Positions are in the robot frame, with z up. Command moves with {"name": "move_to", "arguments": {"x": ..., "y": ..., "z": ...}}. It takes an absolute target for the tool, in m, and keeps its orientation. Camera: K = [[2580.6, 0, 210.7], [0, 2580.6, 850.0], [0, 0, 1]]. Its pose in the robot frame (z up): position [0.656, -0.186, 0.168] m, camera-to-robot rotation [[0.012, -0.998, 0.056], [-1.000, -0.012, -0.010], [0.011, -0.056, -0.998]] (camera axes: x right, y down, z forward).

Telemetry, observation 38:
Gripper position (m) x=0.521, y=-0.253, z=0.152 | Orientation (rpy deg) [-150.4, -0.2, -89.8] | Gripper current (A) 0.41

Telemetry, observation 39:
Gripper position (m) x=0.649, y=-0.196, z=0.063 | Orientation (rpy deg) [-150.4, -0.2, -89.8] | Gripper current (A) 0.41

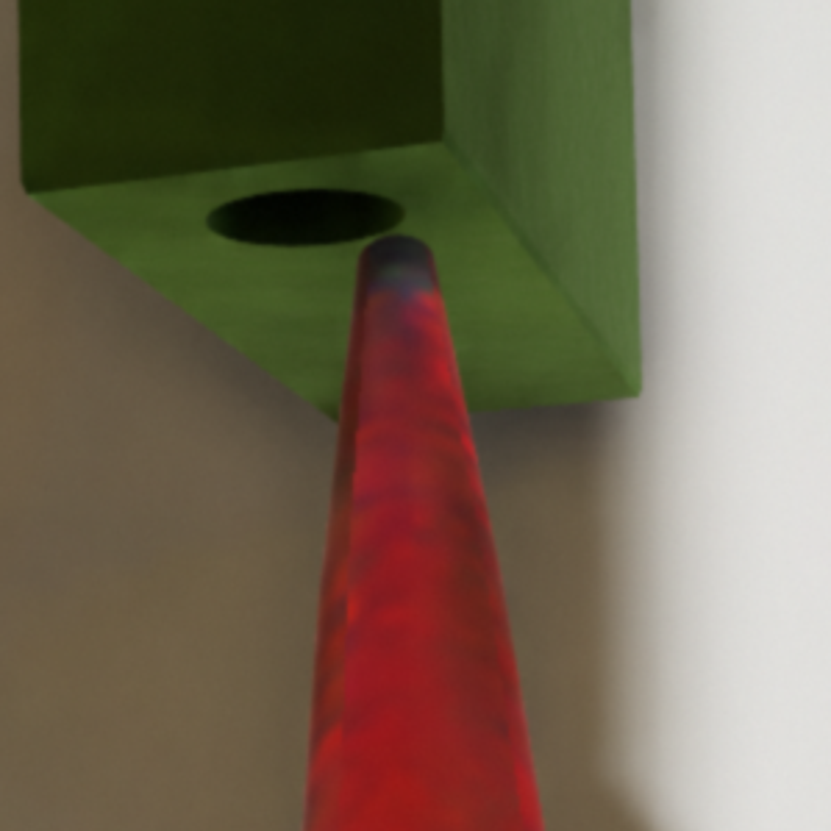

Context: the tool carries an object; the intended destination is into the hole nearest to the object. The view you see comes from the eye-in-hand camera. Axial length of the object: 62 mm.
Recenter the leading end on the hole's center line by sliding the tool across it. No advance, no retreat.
{"name": "move_to", "arguments": {"x": 0.649, "y": -0.192, "z": 0.061}}
